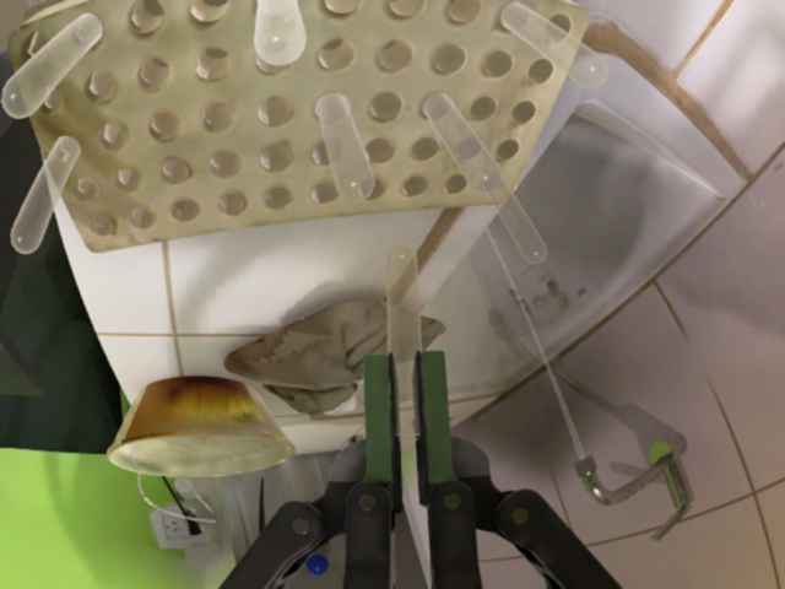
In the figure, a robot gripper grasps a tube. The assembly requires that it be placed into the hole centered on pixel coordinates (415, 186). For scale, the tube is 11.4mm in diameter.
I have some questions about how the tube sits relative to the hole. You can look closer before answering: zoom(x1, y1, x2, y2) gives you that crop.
zoom(240, 130, 510, 400)
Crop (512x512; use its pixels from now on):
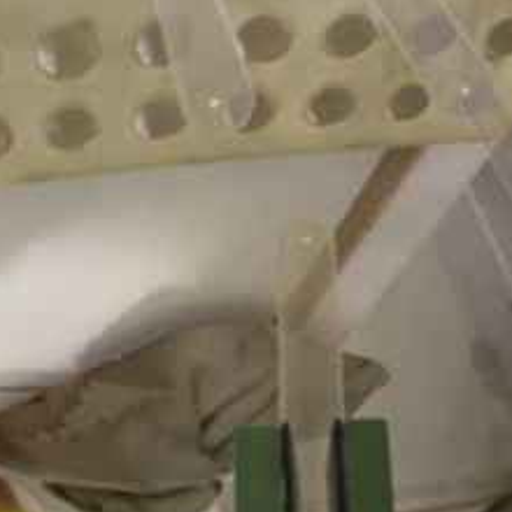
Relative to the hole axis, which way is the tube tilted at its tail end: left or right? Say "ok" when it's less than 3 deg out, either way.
Left
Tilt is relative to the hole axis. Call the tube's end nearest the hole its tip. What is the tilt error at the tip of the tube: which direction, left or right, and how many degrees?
Right, 14°
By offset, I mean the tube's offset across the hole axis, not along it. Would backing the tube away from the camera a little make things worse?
No
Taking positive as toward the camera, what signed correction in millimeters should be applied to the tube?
-10.7 mm
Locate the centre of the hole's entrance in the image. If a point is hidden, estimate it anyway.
[331, 106]
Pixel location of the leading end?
[305, 222]
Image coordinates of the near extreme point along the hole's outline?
[325, 89]
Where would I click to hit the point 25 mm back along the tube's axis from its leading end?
[309, 329]
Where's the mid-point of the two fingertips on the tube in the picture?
[312, 449]
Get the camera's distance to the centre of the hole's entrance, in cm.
18.6 cm
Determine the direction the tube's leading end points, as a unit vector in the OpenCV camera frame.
[-0.01, -0.85, 0.52]
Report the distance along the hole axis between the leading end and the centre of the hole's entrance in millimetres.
38.8 mm
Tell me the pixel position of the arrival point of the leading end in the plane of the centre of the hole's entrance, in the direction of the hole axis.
[261, 101]
